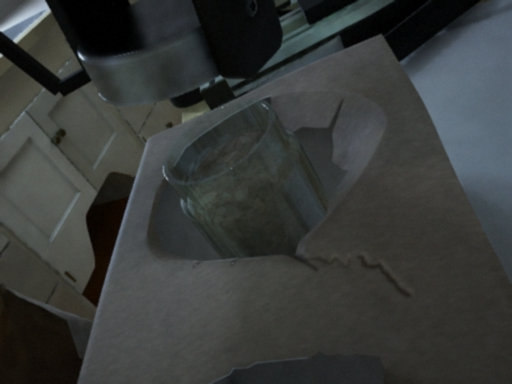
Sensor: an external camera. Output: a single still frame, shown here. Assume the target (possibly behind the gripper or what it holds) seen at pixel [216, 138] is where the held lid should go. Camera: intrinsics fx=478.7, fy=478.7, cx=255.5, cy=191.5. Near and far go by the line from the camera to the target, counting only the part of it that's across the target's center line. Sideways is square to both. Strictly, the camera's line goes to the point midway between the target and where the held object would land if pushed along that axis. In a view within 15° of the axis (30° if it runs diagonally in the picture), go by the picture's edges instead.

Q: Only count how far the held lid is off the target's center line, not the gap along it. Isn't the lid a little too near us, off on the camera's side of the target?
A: No
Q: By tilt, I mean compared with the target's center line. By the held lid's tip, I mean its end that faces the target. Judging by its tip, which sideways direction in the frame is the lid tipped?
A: Left
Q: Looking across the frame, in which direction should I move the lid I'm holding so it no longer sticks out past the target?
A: To the left.
